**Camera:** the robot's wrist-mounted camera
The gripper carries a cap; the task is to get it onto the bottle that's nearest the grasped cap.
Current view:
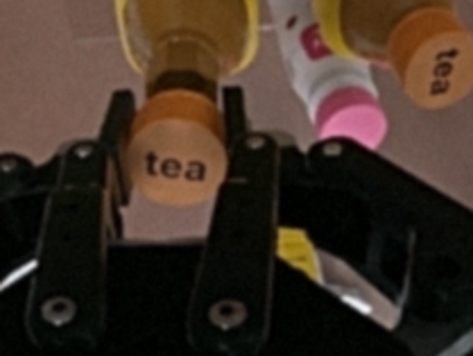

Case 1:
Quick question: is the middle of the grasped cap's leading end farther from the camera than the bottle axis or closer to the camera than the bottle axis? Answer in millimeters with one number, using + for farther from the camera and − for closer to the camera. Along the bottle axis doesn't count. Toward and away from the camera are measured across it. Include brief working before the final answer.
Leading end at [180, 130], bottle at [181, 96]
Gap along the axis ≈ 7.3 mm
Pushed straight on, it lands at [181, 117]
Its miss has a component of 20.6 px farther from the camera
Scale that way ≈ 2.38 px/mm
Offset = 20.6 / 2.38 = 8.7 mm
Final answer: 8.7

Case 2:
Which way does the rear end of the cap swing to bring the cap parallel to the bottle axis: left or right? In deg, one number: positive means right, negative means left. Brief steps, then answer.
Leading end at [180, 130]
20 mm back along its center line: [176, 164]
If it were straight, that would be at [177, 172]
The difference has a component of 1.6 px left
At about 3.4 px/mm, that's 1.6 / 3.4 = 0.5 mm
Its rear end leans asin(0.5 / 20) = 1° that way, so its leading end points right
Final answer: 1

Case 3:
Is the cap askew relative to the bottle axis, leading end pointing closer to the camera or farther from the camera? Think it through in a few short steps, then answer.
If it were straight, the cap would be seen about 39° from end-on
It's seen about 30° from end-on
Its rear end leans 39 - 30 = 9° closer to the camera, so its leading end points farther from the camera
Final answer: farther
